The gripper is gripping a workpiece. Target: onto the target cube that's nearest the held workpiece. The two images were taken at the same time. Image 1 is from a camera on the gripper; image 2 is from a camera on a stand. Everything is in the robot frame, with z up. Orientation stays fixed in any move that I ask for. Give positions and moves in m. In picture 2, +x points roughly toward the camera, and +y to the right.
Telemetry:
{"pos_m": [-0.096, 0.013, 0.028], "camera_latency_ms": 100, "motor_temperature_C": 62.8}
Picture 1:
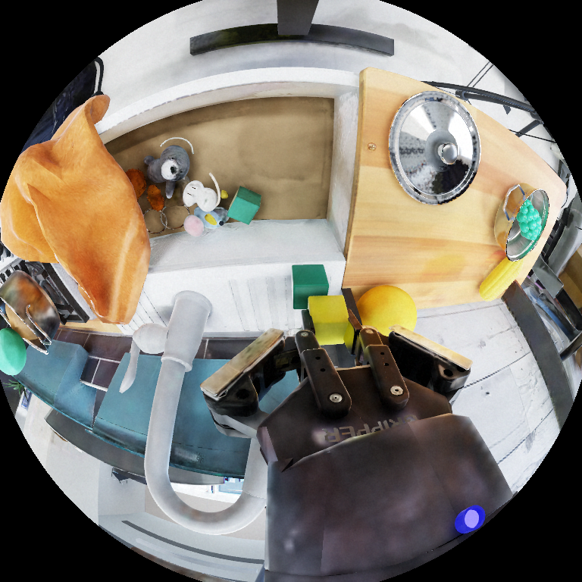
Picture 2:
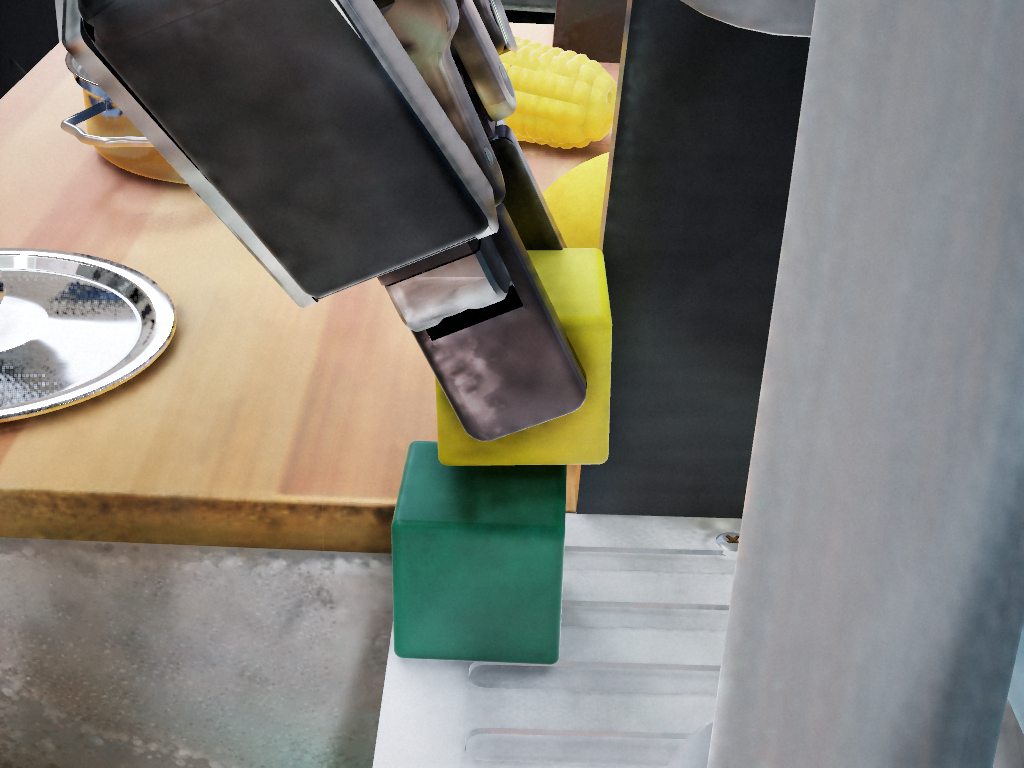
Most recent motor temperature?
62.8 C

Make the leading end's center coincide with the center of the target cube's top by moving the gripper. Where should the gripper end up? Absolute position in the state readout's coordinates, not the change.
[-0.084, 0.007, 0.023]

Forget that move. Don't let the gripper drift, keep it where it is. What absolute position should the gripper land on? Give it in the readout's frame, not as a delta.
[-0.096, 0.013, 0.028]
